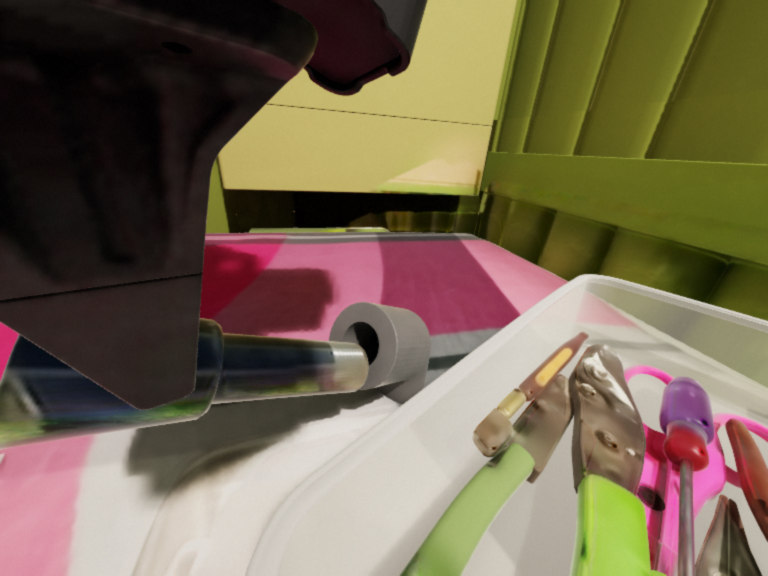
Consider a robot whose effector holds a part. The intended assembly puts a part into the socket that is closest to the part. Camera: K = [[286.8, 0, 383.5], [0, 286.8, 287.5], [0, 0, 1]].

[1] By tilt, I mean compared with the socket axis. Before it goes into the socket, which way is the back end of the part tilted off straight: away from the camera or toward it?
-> The back end is tilted 13.8° away from the camera.
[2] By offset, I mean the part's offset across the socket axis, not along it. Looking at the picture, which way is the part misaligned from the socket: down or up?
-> Down
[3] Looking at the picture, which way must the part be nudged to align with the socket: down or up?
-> Up
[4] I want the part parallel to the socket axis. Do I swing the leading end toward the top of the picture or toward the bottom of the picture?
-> up
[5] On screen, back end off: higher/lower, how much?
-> Higher, 5.3°
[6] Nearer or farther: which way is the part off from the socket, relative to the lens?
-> Nearer
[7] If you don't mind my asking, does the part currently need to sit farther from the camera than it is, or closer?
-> farther
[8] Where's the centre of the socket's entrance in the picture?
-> [359, 344]
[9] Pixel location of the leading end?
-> [354, 366]
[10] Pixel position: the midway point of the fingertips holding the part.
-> [161, 363]
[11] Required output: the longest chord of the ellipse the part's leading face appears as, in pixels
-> 48
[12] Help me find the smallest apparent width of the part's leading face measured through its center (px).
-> 29
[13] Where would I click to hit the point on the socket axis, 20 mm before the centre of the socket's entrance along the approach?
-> [331, 345]
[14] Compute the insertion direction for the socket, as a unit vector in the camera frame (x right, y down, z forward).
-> [0.54, 0.14, 0.83]
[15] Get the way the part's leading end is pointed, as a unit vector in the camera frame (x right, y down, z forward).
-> [0.73, 0.18, 0.66]
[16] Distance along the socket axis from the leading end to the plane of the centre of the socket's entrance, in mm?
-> 8.2 mm
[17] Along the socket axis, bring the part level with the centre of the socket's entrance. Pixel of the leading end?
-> [365, 365]
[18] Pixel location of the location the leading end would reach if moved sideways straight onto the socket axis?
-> [349, 345]
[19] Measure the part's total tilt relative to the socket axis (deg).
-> 14.8
